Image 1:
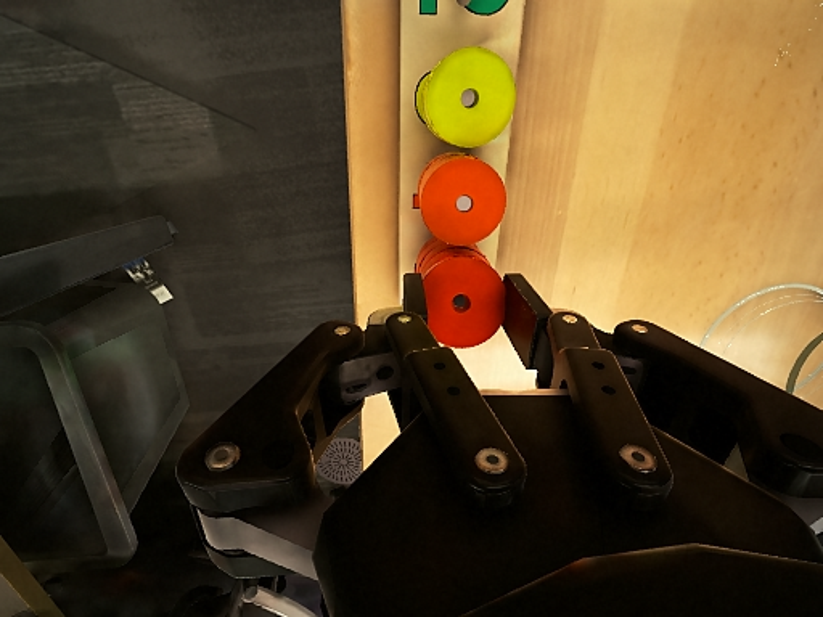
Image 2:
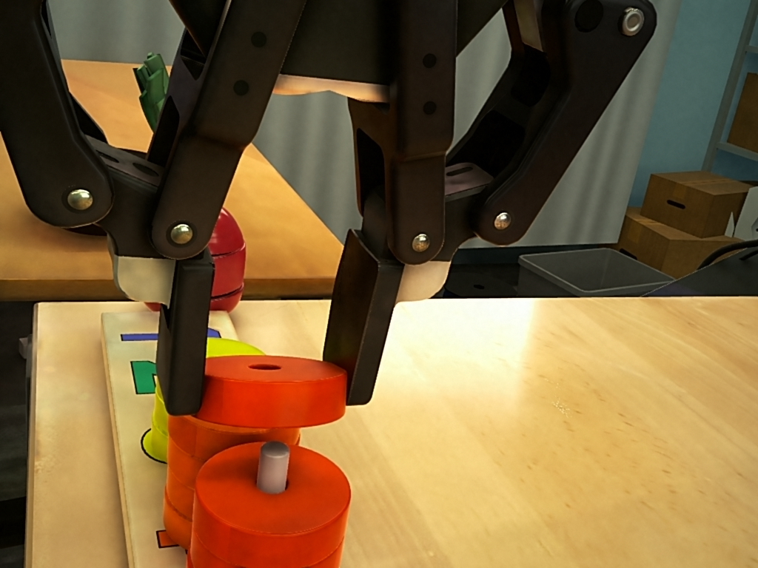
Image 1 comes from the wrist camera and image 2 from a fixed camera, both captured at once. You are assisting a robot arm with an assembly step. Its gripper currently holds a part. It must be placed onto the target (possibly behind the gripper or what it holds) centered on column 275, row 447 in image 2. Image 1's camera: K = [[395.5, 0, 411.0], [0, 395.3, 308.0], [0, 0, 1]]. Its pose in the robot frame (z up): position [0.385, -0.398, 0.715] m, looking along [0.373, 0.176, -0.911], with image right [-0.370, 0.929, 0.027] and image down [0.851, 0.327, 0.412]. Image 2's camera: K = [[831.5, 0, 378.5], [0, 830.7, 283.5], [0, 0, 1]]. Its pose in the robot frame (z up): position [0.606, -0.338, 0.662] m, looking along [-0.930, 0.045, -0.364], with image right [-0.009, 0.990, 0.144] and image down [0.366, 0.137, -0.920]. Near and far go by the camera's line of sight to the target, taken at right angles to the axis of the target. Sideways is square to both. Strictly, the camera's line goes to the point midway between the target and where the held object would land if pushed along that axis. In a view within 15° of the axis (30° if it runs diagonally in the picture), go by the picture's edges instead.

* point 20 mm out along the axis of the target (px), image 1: (467, 320)
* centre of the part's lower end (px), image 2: (265, 410)
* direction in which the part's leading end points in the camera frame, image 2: [-0.06, 1.00, 0.06]
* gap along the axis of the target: 8 mm
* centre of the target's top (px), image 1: (460, 300)
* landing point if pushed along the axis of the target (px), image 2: (262, 440)
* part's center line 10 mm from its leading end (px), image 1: (462, 303)
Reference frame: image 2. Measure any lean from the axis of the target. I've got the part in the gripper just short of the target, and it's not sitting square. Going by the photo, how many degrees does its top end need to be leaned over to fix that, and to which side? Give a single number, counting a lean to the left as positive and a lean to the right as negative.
-4°
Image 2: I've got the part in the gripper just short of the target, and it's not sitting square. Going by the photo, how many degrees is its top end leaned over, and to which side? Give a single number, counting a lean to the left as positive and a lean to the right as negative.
4°
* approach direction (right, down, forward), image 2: [-0.14, 0.92, 0.36]
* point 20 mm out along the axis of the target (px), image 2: (284, 372)
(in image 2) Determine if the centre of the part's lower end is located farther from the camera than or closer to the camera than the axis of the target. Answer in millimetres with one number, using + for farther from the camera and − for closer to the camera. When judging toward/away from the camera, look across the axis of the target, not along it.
2
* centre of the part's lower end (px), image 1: (458, 301)
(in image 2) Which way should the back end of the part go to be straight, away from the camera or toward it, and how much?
Toward the camera, 19 degrees.
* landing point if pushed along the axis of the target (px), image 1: (455, 293)
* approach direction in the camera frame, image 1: [-0.03, -0.41, 0.91]
